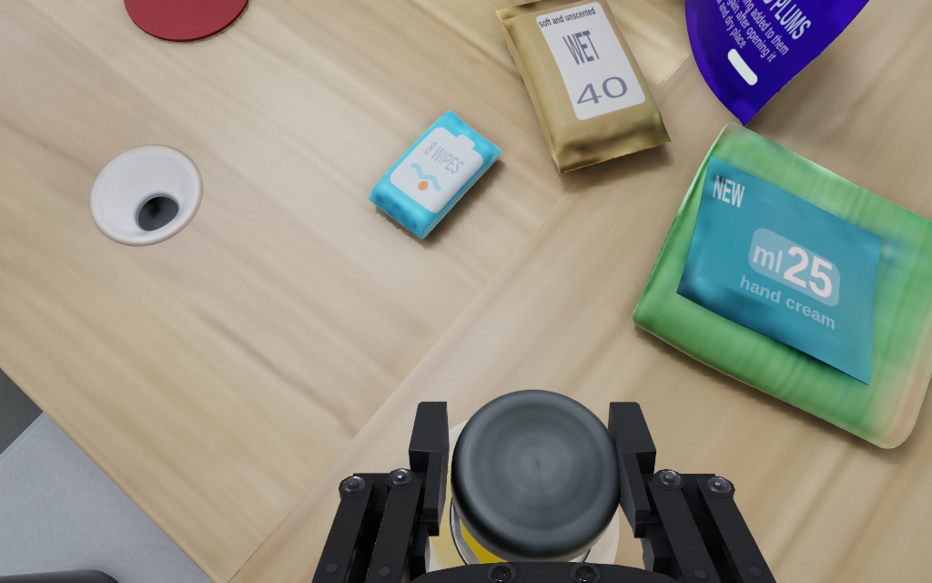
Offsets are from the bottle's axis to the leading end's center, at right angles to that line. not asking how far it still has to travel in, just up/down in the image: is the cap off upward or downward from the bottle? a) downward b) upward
b
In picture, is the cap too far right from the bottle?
Yes
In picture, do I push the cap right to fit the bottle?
No
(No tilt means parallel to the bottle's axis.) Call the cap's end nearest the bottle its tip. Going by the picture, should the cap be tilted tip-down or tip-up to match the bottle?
tip-up
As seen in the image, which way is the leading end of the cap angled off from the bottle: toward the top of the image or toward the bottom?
bottom
